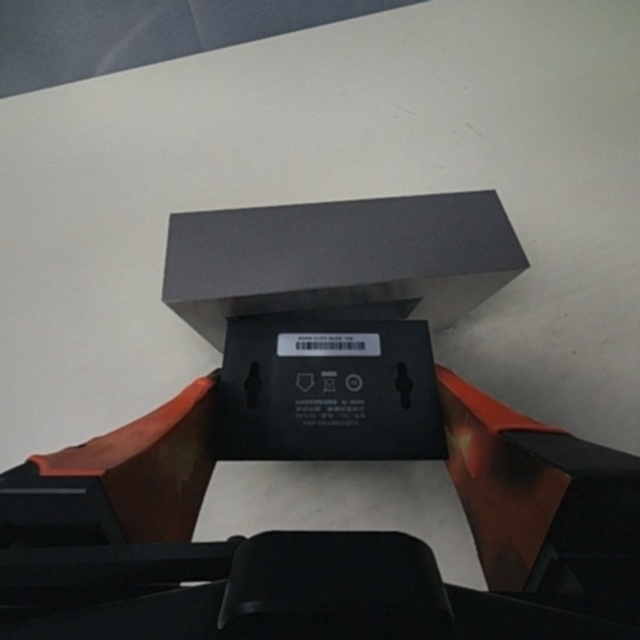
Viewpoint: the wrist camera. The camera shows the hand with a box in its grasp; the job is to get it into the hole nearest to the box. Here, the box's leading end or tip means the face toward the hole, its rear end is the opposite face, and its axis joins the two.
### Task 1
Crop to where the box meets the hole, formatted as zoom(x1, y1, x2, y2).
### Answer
zoom(190, 220, 520, 550)
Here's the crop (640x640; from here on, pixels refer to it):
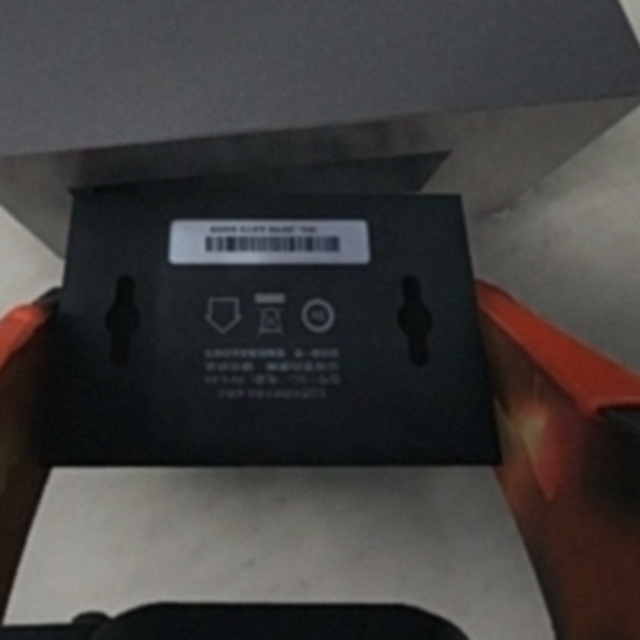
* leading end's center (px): (266, 212)
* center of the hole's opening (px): (262, 190)
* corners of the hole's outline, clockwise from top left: (66, 188), (453, 150), (420, 191), (93, 225)
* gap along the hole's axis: 5.0 mm
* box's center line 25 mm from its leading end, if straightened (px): (281, 321)
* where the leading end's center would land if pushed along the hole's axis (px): (263, 192)
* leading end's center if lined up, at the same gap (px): (264, 210)

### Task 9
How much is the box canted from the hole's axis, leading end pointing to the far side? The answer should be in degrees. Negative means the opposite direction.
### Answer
1

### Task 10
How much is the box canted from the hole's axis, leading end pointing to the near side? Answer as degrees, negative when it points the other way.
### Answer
-1

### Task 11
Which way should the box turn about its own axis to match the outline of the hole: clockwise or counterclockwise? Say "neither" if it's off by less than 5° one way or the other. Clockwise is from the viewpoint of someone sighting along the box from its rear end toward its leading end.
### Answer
neither

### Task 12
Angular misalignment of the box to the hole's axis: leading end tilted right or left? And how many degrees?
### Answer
7° right

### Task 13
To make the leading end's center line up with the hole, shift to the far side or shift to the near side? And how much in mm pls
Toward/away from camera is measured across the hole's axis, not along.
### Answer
1.7 mm to the near side

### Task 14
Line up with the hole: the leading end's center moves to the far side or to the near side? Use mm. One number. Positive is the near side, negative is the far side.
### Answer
1.7
